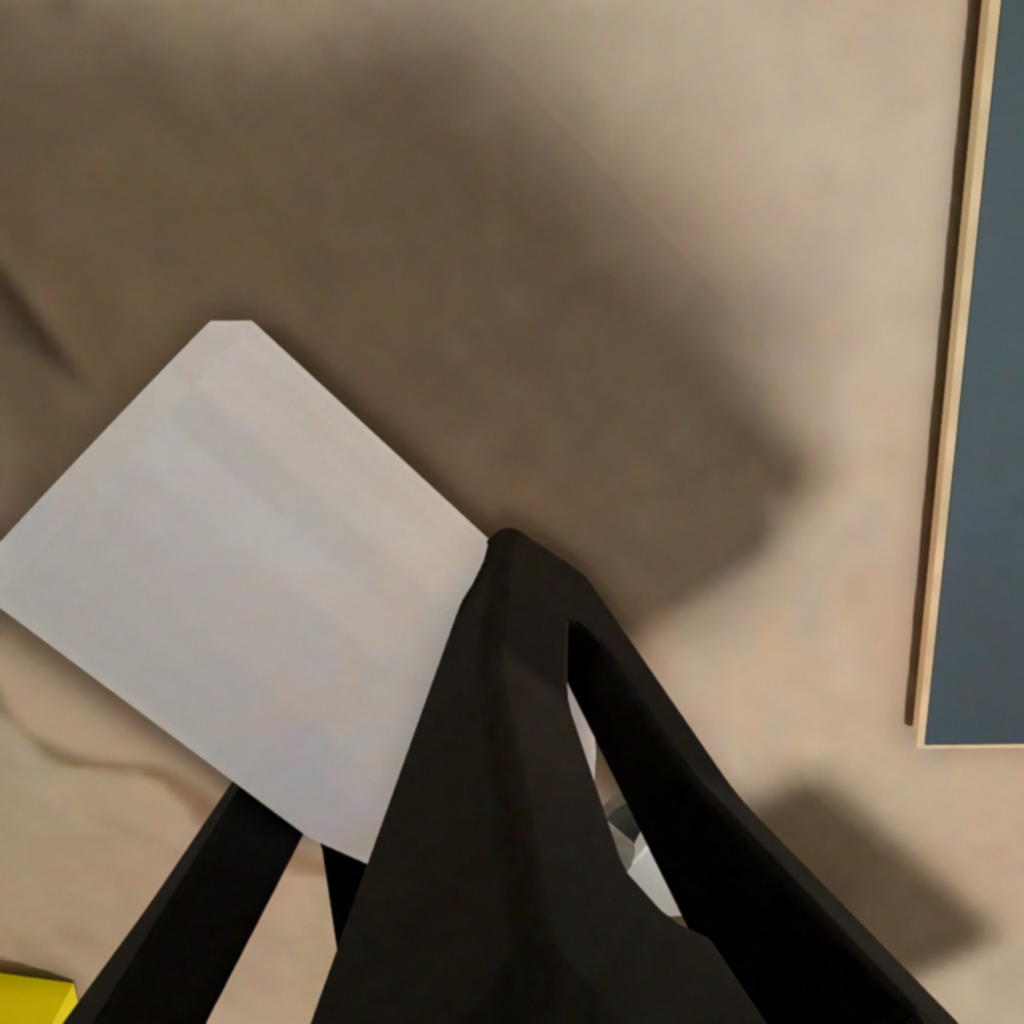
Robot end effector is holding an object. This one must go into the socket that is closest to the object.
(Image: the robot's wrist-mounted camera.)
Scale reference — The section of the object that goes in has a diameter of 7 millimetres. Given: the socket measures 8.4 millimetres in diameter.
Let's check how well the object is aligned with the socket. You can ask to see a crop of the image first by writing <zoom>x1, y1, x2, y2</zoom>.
<zoom>490, 740, 740, 990</zoom>
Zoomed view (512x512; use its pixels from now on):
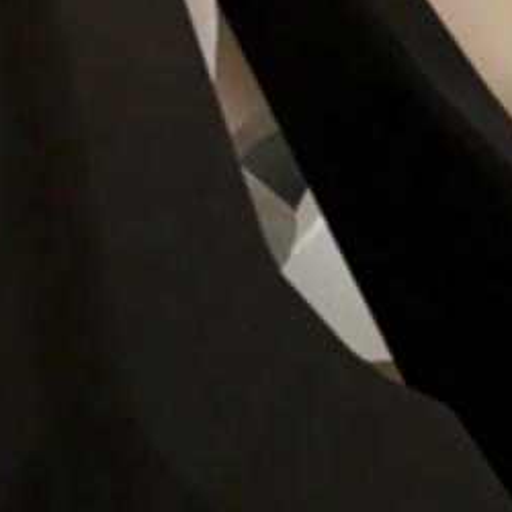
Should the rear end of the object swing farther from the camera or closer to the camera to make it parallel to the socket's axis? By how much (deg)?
0°
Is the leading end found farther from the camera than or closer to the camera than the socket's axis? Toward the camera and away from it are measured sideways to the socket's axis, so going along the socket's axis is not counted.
closer
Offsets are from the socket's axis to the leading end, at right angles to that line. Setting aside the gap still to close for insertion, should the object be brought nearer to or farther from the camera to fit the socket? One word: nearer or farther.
farther
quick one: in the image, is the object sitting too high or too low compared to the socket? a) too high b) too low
b
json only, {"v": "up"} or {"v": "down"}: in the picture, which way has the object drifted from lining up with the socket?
{"v": "down"}
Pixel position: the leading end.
(254, 251)
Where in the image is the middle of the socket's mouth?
(266, 182)
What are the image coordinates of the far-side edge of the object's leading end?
(230, 230)
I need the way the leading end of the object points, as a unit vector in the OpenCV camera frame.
[0.69, 0.65, 0.30]
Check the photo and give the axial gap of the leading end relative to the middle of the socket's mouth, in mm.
0.5
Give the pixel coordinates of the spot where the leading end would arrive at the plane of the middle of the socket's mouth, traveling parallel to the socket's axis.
(260, 256)
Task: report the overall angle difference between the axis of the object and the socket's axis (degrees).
0
